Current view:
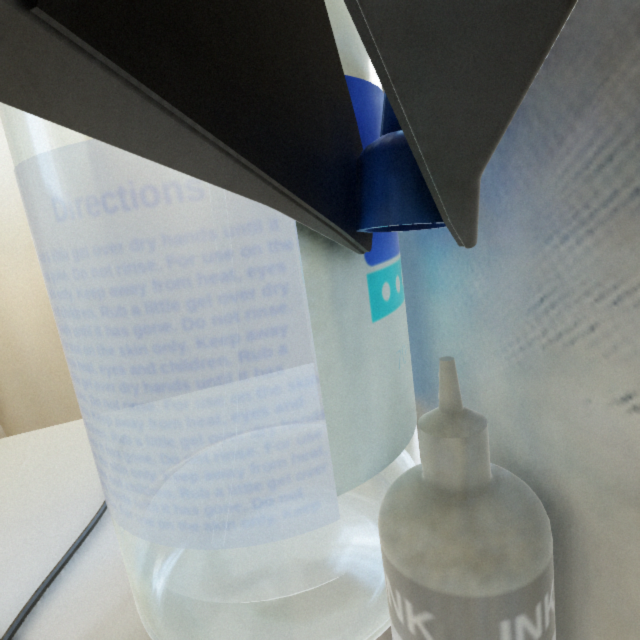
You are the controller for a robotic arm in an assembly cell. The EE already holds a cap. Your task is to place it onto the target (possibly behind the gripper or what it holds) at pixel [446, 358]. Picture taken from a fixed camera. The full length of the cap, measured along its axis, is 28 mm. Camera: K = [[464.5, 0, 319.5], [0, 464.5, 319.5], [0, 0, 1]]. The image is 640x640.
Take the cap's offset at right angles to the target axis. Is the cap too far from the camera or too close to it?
Too far from the camera, by 1.2 mm.
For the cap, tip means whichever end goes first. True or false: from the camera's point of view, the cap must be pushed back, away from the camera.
False
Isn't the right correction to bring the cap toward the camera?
Yes
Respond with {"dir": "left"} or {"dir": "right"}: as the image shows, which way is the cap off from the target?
{"dir": "left"}
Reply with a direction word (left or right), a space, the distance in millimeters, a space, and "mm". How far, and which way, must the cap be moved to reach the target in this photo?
right 5.2 mm
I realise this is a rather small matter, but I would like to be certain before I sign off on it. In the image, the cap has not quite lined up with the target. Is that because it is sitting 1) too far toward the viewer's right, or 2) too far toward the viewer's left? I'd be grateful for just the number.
2
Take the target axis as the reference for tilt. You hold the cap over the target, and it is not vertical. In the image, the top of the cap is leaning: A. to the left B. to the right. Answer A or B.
B
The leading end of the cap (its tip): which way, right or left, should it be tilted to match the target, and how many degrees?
Right, 3.4°
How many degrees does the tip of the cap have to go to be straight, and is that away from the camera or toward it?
7.3°, away from the camera
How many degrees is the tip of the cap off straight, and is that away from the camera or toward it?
7.3°, toward the camera
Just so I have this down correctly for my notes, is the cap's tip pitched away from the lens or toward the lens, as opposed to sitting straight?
Toward
